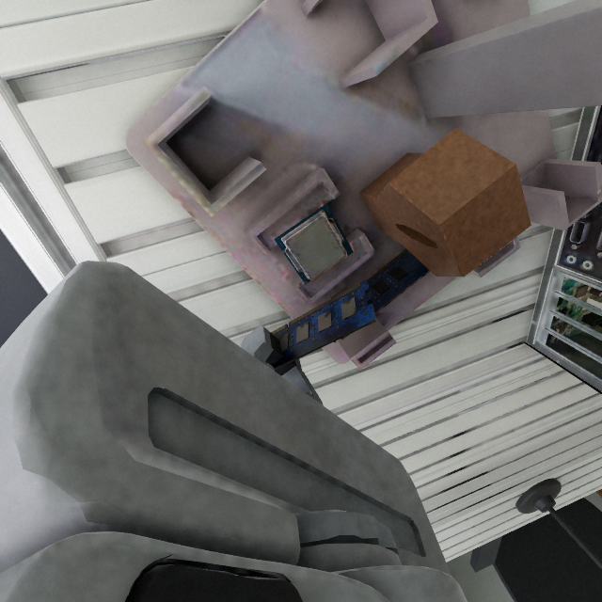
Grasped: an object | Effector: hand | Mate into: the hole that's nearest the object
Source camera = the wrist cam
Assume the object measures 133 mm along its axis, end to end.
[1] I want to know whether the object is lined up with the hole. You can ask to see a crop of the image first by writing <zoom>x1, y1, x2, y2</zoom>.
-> <zoom>190, 200, 540, 550</zoom>
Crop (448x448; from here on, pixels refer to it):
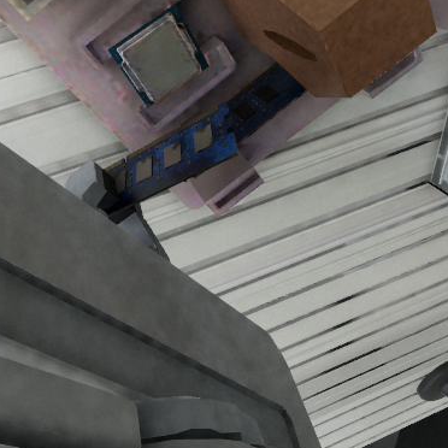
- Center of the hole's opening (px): (288, 44)
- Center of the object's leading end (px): (231, 125)
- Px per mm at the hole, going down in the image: 2.5
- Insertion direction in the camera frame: [0.78, -0.62, -0.09]
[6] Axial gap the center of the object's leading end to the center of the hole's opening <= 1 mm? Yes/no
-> No
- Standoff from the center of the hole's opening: 38.3 mm
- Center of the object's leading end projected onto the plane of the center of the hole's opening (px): (312, 62)
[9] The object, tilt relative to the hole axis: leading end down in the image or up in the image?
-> Down
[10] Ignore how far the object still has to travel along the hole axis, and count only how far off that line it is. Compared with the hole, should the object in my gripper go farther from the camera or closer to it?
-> It should go farther from the camera.
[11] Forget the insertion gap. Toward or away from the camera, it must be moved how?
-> Away from the camera
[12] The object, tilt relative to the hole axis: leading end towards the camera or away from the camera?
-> Towards
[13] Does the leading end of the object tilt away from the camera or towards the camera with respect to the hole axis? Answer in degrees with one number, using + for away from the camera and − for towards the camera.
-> -20
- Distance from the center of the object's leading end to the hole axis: 14.2 mm
